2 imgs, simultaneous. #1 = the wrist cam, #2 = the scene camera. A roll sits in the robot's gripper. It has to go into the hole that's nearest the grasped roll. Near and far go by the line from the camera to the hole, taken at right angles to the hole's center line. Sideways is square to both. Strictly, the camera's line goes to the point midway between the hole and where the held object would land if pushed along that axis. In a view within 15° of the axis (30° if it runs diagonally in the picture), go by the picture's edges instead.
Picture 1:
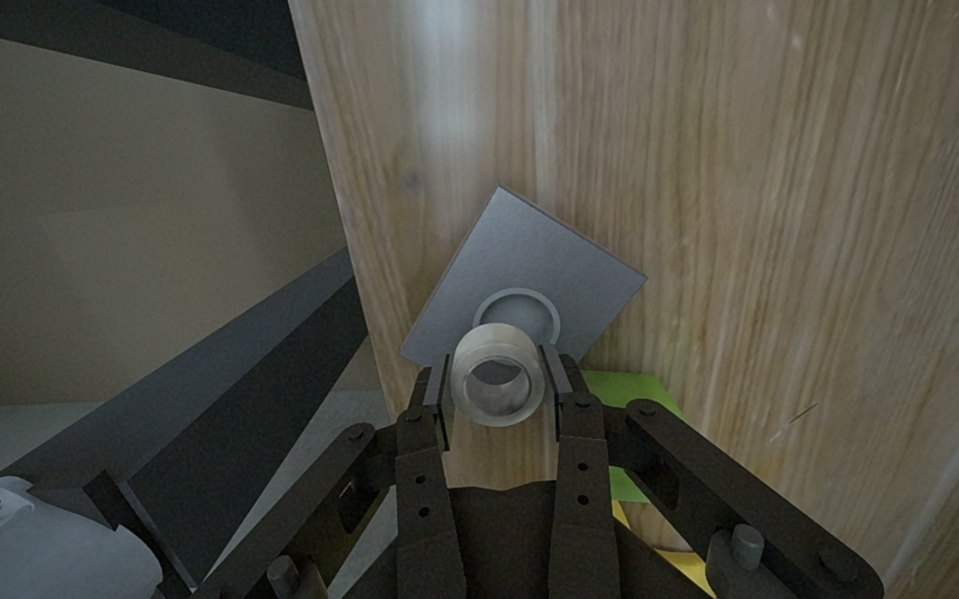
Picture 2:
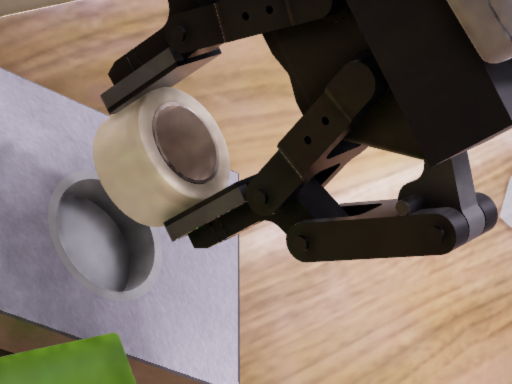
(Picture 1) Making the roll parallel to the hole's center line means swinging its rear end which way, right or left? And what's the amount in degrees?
1° left
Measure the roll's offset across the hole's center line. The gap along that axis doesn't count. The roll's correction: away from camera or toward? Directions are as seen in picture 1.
Toward the camera.
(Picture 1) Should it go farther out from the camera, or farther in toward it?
Farther in toward the camera, 1.7 mm.
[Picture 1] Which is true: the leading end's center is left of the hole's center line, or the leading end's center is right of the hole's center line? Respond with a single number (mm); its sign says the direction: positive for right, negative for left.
-11.7
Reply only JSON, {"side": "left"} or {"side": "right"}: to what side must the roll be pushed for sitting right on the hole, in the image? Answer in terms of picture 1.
{"side": "right"}
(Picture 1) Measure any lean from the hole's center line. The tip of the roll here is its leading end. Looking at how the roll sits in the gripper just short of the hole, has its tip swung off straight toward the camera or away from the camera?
Its tip has swung 4° away from the camera.
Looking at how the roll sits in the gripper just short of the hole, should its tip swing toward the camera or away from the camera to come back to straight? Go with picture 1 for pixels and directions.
Its tip should swing 4° toward the camera.
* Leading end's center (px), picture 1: [495, 361]
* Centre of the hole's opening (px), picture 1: [516, 328]
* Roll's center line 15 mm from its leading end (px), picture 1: [496, 377]
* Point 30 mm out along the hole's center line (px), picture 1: [520, 358]
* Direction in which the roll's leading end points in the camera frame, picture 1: [0.02, -0.31, 0.95]
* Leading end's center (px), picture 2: [138, 171]
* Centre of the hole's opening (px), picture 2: [106, 234]
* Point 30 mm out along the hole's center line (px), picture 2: [161, 199]
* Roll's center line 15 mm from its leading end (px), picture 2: [169, 152]
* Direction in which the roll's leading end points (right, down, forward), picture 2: [-0.71, 0.40, 0.58]
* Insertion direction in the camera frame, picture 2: [-0.66, 0.39, 0.64]
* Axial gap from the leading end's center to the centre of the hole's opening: 28.0 mm
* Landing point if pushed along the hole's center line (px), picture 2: [87, 205]
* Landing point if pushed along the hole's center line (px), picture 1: [495, 333]
